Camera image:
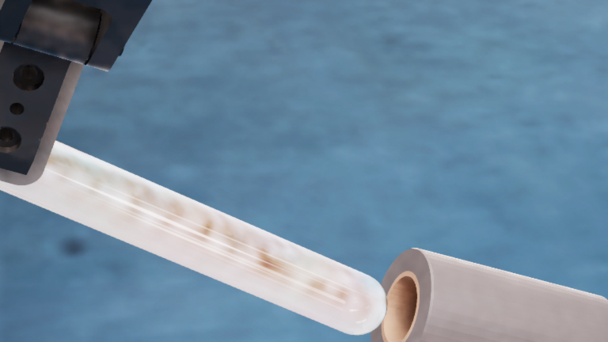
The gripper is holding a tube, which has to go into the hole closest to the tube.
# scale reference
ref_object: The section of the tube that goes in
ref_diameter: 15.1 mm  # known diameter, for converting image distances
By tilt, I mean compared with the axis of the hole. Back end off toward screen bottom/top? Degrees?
Toward screen top, 8°
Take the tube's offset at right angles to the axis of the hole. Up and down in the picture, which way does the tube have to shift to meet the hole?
Up
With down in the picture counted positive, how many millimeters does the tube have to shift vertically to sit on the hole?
-2.2 mm
